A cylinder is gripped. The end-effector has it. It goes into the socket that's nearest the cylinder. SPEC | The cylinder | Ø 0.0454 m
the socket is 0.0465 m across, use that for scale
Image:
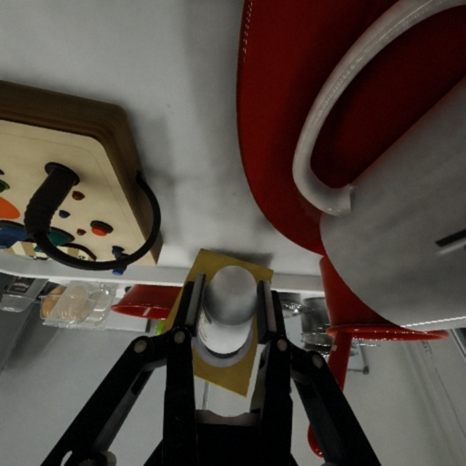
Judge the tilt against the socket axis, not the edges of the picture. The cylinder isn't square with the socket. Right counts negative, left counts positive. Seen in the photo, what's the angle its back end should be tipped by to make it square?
8°
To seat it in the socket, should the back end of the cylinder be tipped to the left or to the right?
left
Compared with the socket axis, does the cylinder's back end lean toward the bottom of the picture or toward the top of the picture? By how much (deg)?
up, 15°
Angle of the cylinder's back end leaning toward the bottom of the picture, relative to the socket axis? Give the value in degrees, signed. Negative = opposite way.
-15
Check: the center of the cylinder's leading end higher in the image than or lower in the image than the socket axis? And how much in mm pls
higher, 3.4 mm
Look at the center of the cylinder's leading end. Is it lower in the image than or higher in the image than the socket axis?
higher
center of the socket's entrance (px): (222, 329)
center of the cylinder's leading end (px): (223, 324)
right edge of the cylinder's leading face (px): (248, 325)
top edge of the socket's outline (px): (223, 303)
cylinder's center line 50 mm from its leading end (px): (231, 296)
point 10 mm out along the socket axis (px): (222, 328)
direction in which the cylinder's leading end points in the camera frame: [-0.14, 0.74, 0.66]
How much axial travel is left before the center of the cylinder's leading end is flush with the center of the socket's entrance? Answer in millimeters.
Can't tell exactly when looking along the axis: probably 1 to 21 mm. A side view would help.
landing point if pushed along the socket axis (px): (224, 325)
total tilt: 17°
